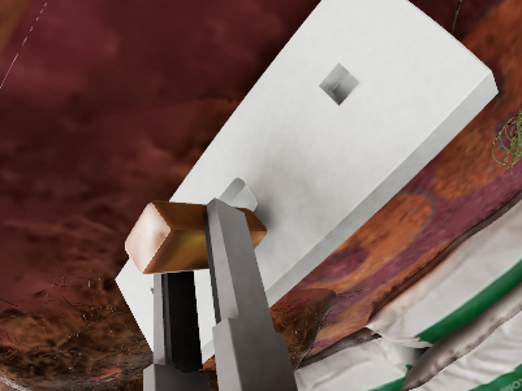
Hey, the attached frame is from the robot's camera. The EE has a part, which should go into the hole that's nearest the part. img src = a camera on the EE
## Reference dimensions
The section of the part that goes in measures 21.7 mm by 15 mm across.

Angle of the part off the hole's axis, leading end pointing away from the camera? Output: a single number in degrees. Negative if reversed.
2
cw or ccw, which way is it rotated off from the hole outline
ccw
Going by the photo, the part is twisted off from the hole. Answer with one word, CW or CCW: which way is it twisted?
CCW
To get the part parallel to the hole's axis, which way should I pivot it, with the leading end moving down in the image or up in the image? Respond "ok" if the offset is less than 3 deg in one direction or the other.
Up
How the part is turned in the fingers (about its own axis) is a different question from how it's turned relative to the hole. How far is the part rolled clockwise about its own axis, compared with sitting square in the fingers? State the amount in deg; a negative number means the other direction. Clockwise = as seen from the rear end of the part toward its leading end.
-13
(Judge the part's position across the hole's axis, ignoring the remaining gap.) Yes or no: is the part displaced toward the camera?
Yes
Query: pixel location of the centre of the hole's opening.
[232, 207]
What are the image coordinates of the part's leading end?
[246, 237]
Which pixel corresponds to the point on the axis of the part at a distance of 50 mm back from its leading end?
[152, 238]
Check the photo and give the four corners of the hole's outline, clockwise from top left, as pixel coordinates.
[238, 173], [260, 203], [227, 239], [208, 210]
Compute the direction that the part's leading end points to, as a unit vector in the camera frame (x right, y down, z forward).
[0.65, -0.05, 0.76]
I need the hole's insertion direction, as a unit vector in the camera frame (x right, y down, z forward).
[0.68, -0.11, 0.73]
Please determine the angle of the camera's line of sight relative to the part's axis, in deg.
36 deg
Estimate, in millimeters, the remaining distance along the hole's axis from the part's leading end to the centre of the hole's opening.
2.4 mm
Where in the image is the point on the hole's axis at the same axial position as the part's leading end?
[229, 207]
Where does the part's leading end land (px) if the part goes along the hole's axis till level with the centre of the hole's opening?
[249, 237]
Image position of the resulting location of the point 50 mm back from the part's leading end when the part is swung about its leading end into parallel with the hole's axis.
[148, 248]
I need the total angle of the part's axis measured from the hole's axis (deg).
4 deg
